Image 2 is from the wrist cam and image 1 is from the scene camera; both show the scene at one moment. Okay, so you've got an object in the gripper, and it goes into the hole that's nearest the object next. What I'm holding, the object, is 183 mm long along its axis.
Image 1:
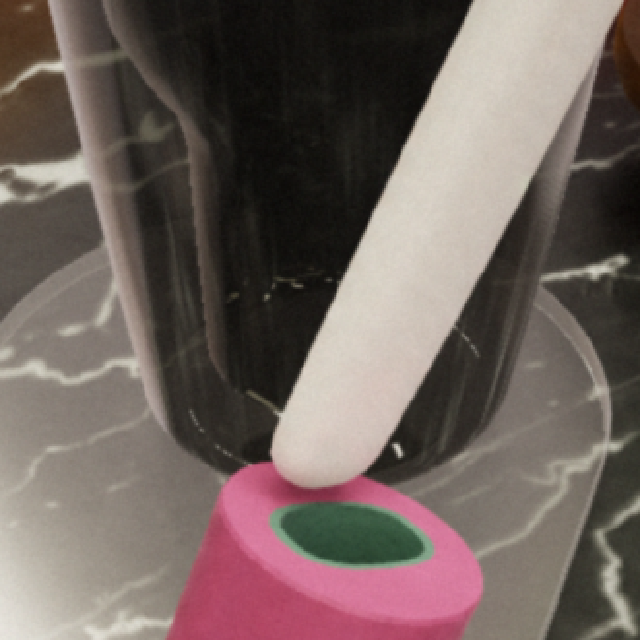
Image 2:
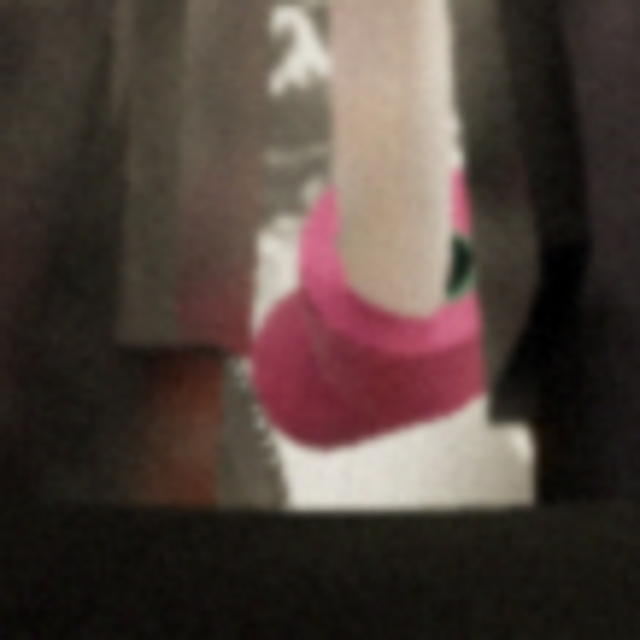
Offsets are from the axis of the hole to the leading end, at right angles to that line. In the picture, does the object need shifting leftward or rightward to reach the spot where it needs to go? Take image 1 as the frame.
It needs shifting rightward.
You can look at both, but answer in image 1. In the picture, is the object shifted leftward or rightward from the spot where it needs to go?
It's shifted leftward.
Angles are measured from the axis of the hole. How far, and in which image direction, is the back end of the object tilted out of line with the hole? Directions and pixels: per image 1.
4° to the right
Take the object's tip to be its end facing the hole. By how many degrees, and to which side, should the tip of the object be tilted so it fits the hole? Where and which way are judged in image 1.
4° to the right
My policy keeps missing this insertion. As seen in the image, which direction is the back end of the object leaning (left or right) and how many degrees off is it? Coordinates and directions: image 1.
Right, 4 degrees
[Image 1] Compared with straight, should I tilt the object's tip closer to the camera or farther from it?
Closer to the camera.
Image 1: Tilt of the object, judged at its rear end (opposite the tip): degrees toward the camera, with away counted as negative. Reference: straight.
2°
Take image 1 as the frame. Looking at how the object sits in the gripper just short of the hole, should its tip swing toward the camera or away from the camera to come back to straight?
Its tip should swing 2° toward the camera.
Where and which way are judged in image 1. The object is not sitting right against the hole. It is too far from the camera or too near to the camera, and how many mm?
Too far from the camera, by 3.9 mm.
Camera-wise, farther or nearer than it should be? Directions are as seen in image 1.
Farther
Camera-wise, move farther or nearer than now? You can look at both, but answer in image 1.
Nearer
